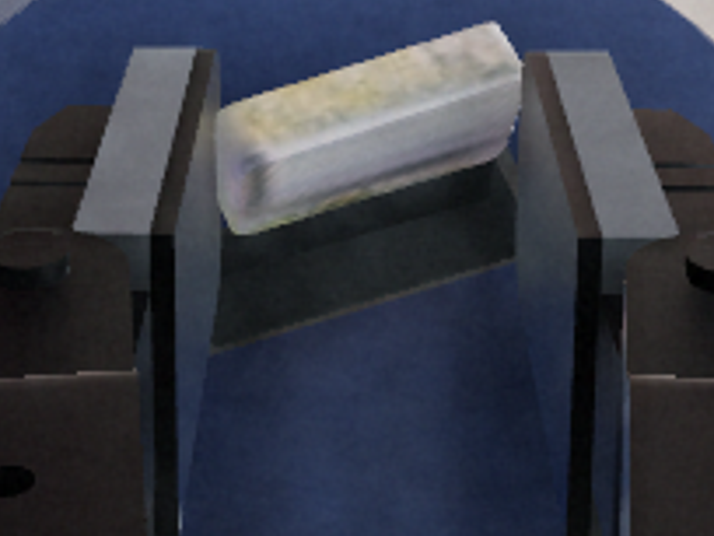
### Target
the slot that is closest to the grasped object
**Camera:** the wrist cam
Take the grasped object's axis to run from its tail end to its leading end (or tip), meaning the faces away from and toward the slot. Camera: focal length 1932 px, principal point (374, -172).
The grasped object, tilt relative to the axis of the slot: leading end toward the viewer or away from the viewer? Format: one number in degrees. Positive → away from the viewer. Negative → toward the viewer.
0

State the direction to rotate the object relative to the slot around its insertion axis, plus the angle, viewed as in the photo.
clockwise, 3°

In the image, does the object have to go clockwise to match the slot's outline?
Yes.

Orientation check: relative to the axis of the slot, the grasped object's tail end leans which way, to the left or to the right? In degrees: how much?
0°

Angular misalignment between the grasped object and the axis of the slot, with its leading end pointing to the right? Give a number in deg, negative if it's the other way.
0

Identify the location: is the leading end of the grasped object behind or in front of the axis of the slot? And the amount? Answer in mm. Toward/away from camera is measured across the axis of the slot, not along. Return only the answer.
0.1 mm behind

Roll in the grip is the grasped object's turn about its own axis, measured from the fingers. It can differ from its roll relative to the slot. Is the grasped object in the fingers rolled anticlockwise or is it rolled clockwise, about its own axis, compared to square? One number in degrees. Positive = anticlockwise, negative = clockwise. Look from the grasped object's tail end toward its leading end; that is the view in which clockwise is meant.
24

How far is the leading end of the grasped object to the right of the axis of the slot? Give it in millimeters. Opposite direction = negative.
0.0

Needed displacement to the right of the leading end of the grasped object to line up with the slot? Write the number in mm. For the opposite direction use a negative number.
0.0

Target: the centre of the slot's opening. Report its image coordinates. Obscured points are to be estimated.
(358, 248)

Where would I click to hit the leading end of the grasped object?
(363, 174)

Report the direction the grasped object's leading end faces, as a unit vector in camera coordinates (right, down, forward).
[-0.04, 0.72, 0.69]

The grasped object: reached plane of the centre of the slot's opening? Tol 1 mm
No

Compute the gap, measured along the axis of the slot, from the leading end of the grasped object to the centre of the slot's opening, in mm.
10.9

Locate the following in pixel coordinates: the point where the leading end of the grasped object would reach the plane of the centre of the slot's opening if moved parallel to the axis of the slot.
(358, 247)
